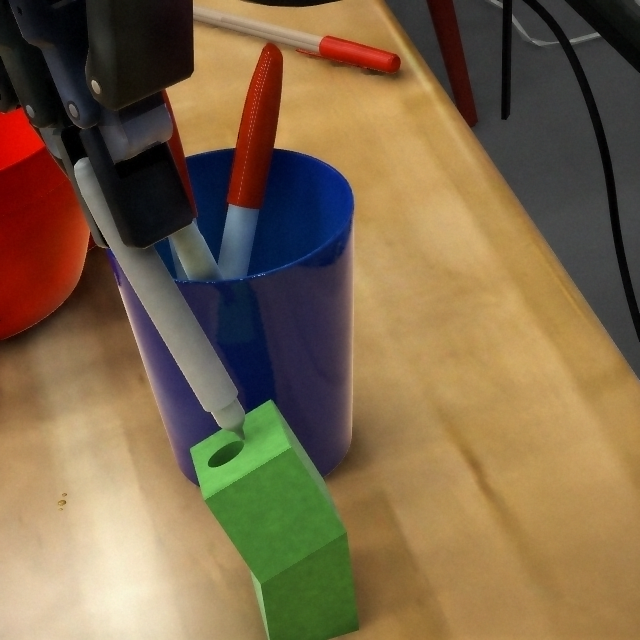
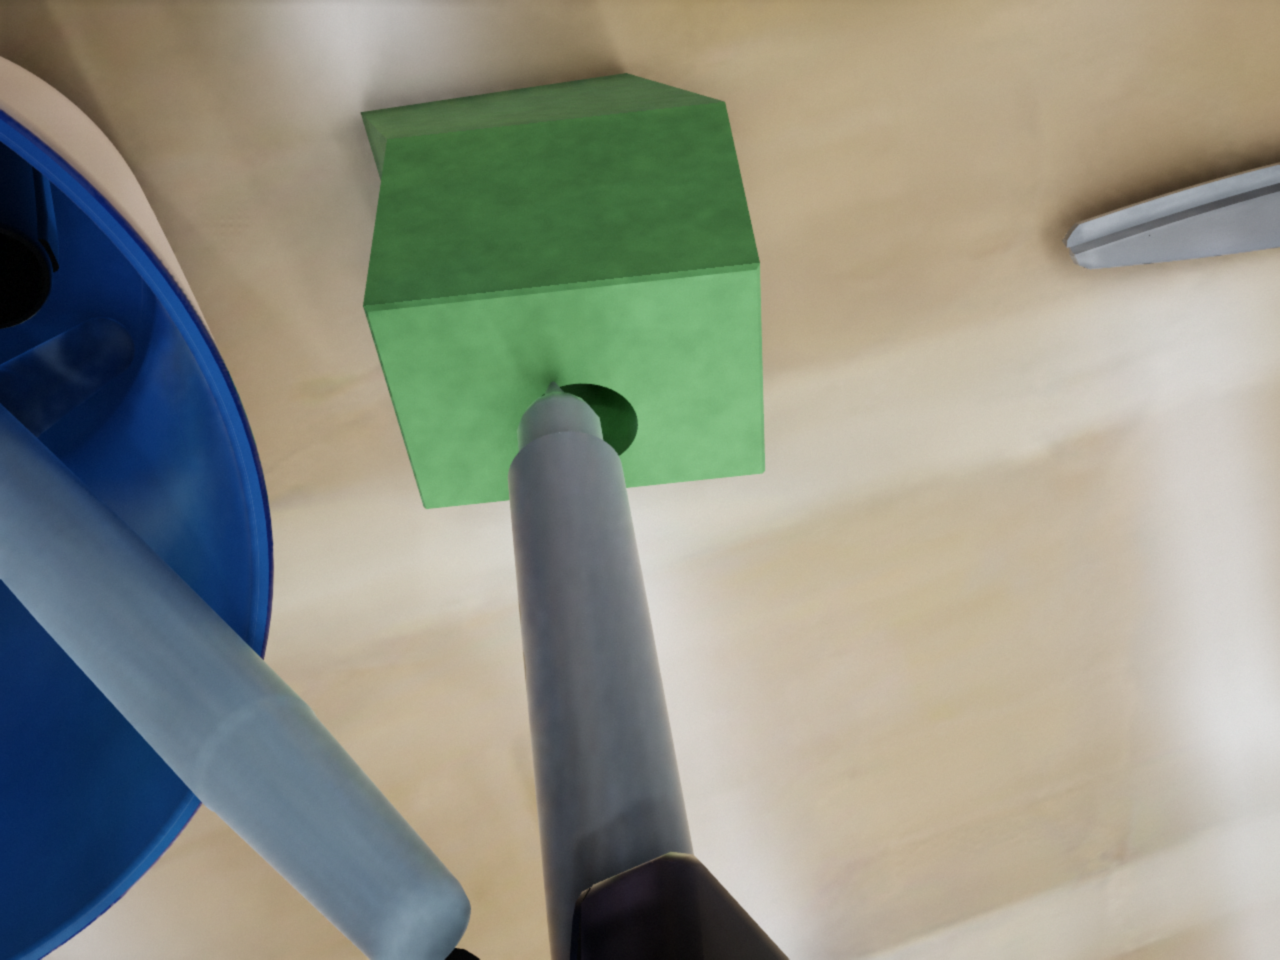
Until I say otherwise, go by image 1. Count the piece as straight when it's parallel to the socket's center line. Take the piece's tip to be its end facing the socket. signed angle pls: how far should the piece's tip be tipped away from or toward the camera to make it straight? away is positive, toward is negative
-5°

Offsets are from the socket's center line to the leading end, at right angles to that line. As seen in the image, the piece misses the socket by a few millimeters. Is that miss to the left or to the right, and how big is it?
To the right, 6.9 mm

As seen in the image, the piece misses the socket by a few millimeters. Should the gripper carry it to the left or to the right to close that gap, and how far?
To the left, 6.9 mm

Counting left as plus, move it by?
6.9 mm

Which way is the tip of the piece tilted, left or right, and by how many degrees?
Left, 3 degrees

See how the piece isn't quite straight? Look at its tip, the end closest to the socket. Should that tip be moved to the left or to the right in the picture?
Right

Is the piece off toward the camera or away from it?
away

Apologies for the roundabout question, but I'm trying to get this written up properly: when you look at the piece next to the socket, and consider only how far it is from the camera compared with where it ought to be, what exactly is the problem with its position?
It's too far from the camera
